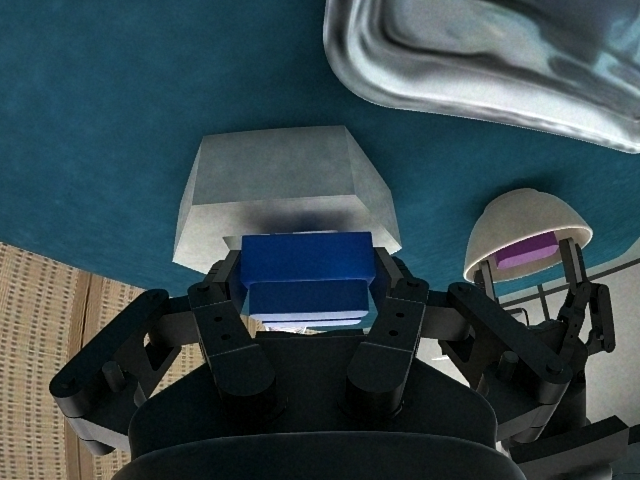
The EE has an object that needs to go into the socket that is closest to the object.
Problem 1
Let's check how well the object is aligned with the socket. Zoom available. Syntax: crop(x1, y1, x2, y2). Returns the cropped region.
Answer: crop(170, 50, 490, 370)
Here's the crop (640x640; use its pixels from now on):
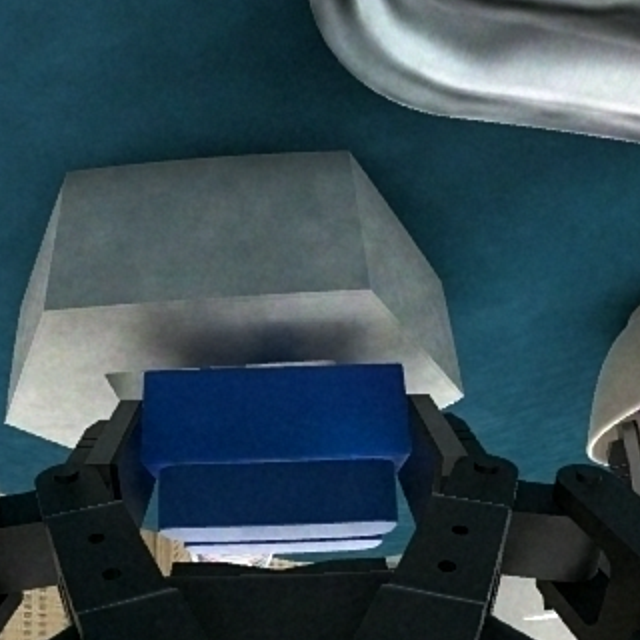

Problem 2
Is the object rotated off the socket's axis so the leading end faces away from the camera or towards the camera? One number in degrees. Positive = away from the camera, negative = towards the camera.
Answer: -4.2

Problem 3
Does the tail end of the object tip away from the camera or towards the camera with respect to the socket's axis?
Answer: away

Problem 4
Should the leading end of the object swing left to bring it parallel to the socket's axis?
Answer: yes

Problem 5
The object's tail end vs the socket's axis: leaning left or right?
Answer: left

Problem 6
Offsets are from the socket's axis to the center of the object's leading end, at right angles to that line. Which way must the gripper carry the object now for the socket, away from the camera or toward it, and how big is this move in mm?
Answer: Away from the camera, 24.8 mm.

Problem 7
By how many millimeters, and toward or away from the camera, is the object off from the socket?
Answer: 24.8 mm toward the camera.
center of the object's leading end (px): (275, 407)
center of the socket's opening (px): (228, 412)
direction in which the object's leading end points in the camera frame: [-0.04, -0.93, 0.36]

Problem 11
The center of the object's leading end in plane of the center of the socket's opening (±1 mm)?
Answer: no
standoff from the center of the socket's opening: 9.4 mm
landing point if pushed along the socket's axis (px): (274, 376)
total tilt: 4.5°
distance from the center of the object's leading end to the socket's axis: 28.4 mm
